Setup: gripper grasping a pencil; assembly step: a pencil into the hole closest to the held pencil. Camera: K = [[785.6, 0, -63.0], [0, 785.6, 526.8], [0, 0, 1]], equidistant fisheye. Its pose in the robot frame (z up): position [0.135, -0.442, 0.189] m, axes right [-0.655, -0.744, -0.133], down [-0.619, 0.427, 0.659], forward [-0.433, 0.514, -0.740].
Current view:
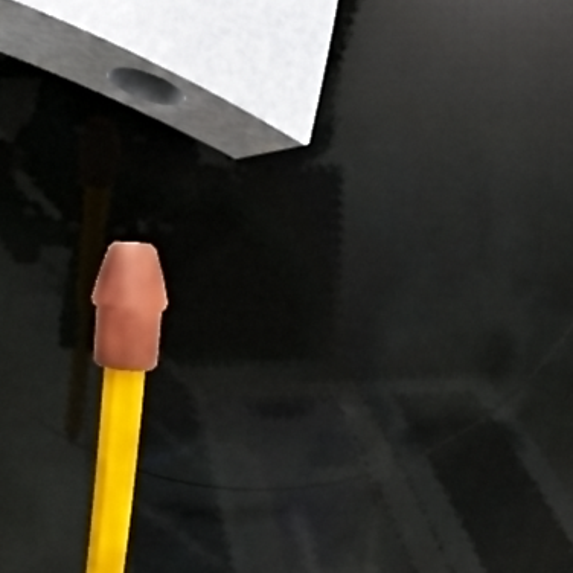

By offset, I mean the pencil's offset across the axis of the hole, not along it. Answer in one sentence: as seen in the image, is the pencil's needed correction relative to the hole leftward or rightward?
Its needed correction is leftward.
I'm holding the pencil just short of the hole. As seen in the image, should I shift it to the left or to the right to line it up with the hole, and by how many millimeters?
To the left, 5.2 mm
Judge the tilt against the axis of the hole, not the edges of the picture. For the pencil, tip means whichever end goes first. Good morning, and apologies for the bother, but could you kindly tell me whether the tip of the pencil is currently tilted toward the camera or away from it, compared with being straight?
Toward
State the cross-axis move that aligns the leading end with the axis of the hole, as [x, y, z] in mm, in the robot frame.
[4.8, 2.7, 0.8]
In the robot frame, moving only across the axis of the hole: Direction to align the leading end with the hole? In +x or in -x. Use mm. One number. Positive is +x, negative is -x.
4.8
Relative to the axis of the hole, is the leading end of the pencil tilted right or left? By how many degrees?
left, 13°
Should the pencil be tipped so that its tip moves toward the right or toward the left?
Its tip should move toward the right.
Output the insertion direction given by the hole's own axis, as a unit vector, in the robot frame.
[0.49, -0.71, -0.50]
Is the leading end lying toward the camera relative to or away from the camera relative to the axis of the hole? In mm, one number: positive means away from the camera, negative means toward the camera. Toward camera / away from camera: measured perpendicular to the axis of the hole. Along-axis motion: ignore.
2.0
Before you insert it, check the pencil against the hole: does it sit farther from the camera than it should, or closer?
Farther
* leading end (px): [133, 243]
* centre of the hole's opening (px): [146, 86]
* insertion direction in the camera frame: [0.28, -0.94, -0.21]
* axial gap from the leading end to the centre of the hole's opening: 29.4 mm
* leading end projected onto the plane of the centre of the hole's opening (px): [172, 98]
